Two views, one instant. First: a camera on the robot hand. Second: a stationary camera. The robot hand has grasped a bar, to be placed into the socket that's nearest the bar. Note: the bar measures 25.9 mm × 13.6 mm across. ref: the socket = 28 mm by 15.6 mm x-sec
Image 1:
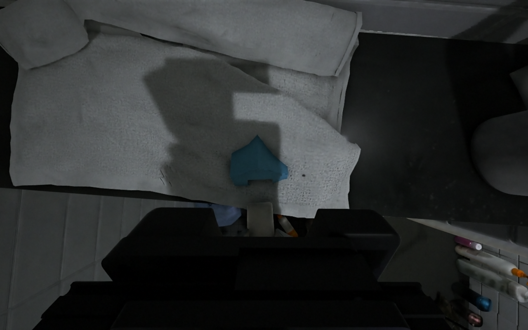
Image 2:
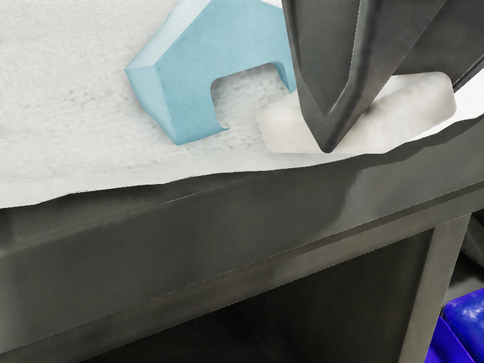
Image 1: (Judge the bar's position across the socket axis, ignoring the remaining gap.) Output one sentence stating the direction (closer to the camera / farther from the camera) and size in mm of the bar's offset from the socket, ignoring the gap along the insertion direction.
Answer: The bar is 6.3 mm farther from the camera.
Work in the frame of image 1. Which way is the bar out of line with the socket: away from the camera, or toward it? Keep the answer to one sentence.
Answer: It is out of line away from the camera.
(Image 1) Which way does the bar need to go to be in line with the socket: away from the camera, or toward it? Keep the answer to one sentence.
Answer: It needs to go toward the camera.
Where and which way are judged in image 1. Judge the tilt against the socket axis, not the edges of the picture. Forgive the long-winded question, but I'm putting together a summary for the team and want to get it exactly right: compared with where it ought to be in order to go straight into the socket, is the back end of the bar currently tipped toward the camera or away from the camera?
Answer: Toward
